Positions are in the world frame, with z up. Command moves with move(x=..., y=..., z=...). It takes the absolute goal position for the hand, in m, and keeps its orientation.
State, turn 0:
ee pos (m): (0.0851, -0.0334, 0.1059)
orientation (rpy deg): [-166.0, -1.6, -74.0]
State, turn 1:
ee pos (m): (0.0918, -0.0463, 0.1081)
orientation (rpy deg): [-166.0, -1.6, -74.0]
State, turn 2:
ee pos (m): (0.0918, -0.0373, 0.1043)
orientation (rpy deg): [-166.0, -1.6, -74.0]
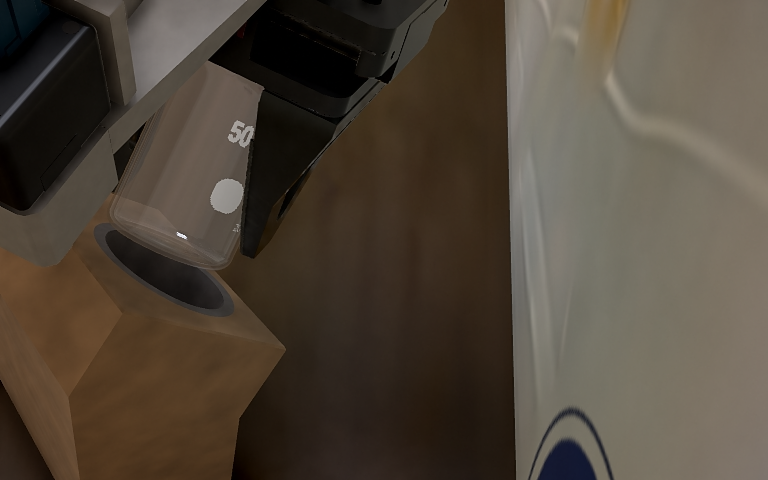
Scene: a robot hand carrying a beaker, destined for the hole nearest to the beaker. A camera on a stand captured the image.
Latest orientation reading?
[-166.0, -1.6, -74.0]
